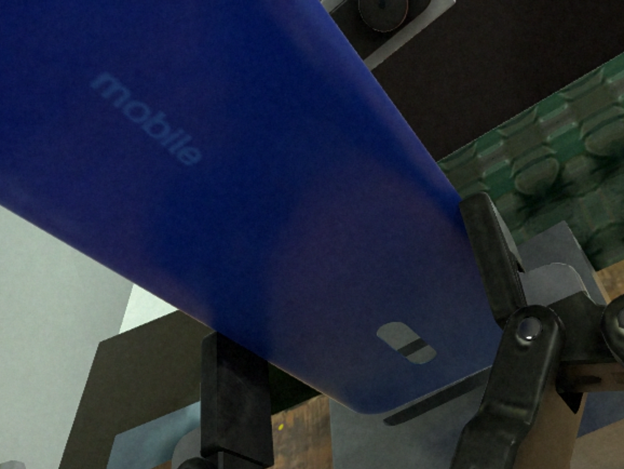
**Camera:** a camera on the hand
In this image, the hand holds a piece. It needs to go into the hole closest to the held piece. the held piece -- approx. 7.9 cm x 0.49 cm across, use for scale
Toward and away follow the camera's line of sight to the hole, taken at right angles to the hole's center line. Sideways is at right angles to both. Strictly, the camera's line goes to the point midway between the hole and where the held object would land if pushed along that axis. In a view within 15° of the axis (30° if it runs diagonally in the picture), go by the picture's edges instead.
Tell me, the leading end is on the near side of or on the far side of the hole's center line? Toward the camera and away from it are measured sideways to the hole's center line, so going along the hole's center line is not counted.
Near side
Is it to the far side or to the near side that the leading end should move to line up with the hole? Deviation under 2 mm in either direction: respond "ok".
Far side
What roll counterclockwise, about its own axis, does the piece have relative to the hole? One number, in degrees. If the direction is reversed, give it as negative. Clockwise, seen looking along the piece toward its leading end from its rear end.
-1
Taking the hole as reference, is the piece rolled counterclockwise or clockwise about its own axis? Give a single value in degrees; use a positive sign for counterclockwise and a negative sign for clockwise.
-1
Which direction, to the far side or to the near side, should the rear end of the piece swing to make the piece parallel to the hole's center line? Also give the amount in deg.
Far side, 6°
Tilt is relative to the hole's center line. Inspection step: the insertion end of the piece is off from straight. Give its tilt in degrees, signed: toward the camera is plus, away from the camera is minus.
-6°
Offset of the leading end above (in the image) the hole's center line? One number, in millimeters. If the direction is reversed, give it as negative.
-1.7
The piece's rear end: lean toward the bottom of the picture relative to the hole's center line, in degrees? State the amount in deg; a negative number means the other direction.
1
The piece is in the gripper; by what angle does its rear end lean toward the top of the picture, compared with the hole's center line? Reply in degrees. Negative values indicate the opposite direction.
-1
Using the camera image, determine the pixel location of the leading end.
[455, 378]
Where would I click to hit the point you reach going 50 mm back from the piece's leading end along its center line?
[382, 317]
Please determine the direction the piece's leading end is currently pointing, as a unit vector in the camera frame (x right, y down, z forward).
[0.50, 0.45, 0.74]
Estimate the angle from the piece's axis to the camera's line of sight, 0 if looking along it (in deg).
34°
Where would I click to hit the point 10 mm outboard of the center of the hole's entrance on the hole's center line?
[456, 373]
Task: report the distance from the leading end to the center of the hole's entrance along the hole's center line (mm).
13.1 mm
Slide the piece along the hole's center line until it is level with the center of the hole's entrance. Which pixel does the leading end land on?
[472, 393]
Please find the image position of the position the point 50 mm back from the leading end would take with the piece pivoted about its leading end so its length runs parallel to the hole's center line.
[375, 308]
